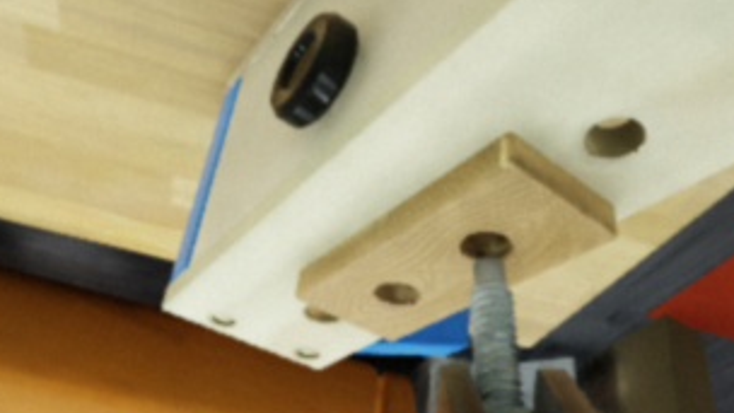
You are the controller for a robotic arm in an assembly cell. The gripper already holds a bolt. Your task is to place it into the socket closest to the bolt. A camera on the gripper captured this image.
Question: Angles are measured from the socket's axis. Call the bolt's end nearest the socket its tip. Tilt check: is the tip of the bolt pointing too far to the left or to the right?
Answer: left

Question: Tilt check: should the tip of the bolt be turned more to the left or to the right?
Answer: right

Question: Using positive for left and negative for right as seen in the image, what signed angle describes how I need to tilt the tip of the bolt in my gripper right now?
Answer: -5°

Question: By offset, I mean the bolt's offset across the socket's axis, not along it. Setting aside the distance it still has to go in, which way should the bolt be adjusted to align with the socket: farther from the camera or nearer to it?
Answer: Nearer

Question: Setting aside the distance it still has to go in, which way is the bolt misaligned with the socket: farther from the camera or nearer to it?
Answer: Farther

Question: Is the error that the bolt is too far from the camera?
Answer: Yes
